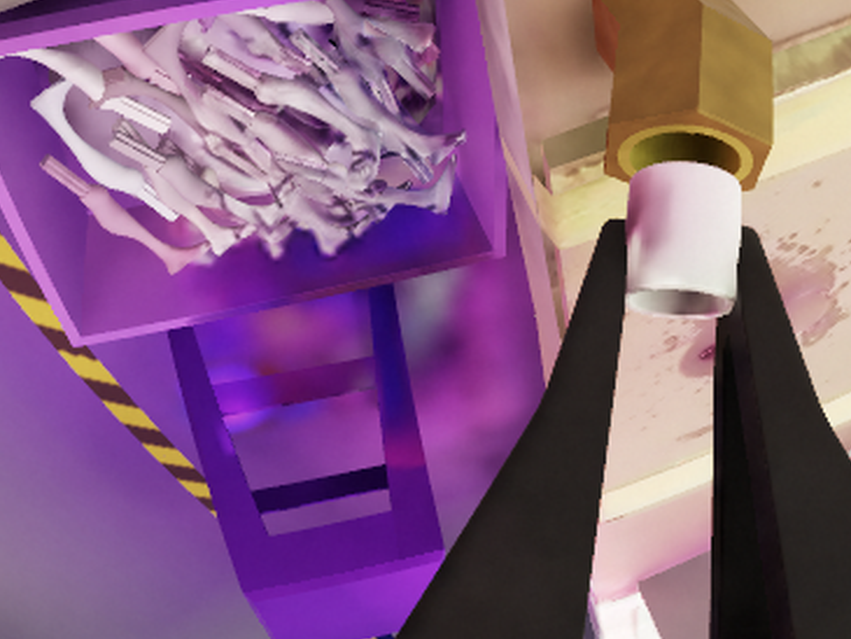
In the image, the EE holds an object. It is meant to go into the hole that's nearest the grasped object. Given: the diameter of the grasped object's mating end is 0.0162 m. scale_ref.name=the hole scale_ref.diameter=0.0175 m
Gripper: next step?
Tilt the object's back end 4 degrees to the near side, pivoting on its leading end. Move the object 8.6 mm to the far side. Then slide it straight in.
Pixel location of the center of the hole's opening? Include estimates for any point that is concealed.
[685, 161]
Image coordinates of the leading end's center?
[685, 185]
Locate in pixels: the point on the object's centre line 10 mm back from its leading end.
[681, 251]
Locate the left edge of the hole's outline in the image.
[629, 157]
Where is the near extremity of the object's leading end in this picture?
[686, 161]
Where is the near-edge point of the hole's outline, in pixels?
[686, 131]
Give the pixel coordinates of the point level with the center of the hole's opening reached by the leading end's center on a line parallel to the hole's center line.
[688, 132]
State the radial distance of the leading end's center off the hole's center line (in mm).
8.6
